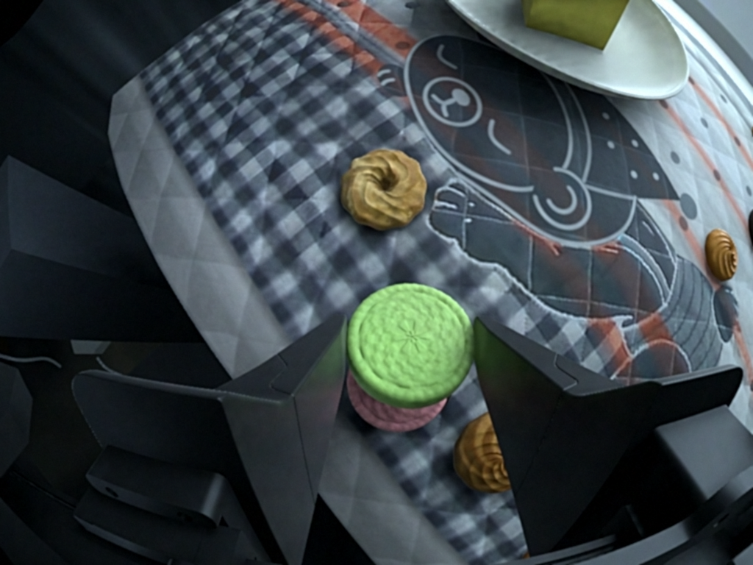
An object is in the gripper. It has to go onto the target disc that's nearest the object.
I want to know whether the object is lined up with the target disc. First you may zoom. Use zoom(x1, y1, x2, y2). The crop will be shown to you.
zoom(250, 190, 500, 440)
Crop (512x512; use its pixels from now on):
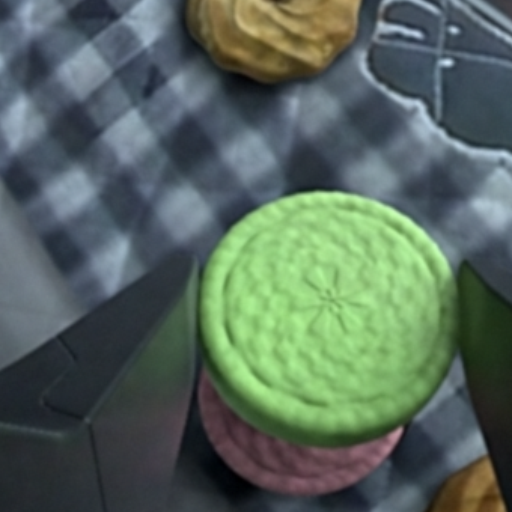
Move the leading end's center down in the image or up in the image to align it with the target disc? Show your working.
Leading end at [325, 326], target disc at [304, 396]
Gap along the axis ≈ 13.4 mm
Pushed straight on, it lands at [323, 323]
Its miss has a component of 72.5 px up in the image
Scale that way ≈ 5.44 px/mm
Offset = 72.5 / 5.44 = 13.3 mm
Answer: Down
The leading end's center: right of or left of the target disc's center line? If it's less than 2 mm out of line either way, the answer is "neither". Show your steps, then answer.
Leading end at [325, 326], target disc at [304, 396]
Gap along the axis ≈ 13.4 mm
Pushed straight on, it lands at [323, 323]
Its miss has a component of 19.6 px right
Scale that way ≈ 5.51 px/mm
Offset = 19.6 / 5.51 = 3.6 mm
Answer: Right
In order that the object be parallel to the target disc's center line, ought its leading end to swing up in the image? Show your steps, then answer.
Leading end at [325, 326]
10 mm back along its center line: [332, 300]
If it were straight, that would be at [327, 329]
The difference has a component of 28.2 px up in the image
At about 6.66 px/mm, that's 28.2 / 6.66 = 4.2 mm
Its rear end leans asin(4.2 / 10) = 25° that way, so its leading end points down in the image
Answer: Yes
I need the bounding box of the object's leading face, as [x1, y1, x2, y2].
[198, 219, 448, 449]
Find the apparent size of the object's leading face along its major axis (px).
250
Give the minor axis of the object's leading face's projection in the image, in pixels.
229
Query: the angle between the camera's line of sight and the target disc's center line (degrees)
8
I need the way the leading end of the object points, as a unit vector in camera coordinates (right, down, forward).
[-0.01, 0.56, 0.83]
